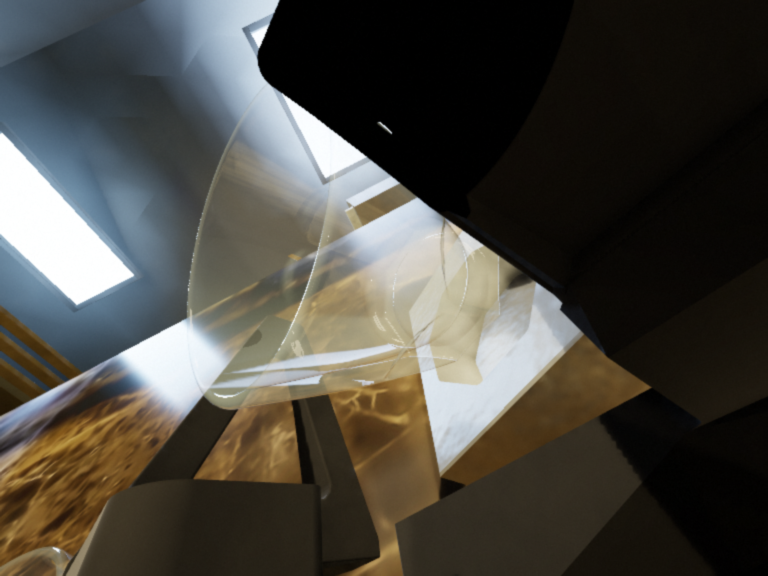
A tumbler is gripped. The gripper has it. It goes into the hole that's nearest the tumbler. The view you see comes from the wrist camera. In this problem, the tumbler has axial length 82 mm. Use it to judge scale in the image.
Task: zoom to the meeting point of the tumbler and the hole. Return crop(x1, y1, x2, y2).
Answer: crop(250, 80, 690, 520)
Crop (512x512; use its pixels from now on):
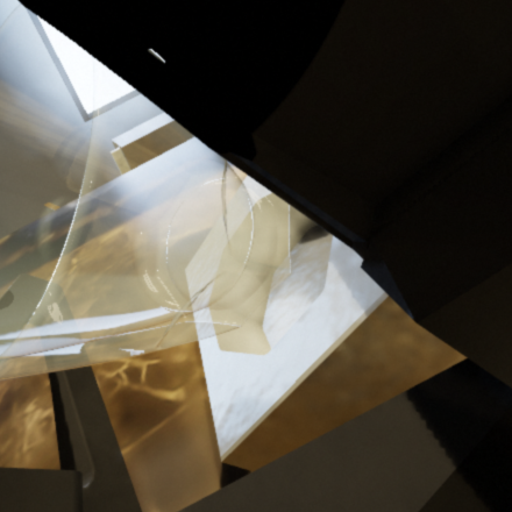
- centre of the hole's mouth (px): x=260, y=264
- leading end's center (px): x=215, y=242
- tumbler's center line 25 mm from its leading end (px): x=169, y=229
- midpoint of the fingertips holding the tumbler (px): x=99, y=191
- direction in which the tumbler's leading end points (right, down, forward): [0.70, 0.17, 0.70]
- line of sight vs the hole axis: 60°
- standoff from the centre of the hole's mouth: 20.7 mm
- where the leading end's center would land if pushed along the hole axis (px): x=261, y=264
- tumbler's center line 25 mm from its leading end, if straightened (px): x=154, y=214
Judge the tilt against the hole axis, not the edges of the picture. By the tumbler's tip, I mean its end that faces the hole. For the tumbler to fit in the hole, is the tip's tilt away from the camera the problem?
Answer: Yes
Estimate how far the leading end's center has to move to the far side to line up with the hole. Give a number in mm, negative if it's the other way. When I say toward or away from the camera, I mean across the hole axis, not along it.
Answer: 0.4
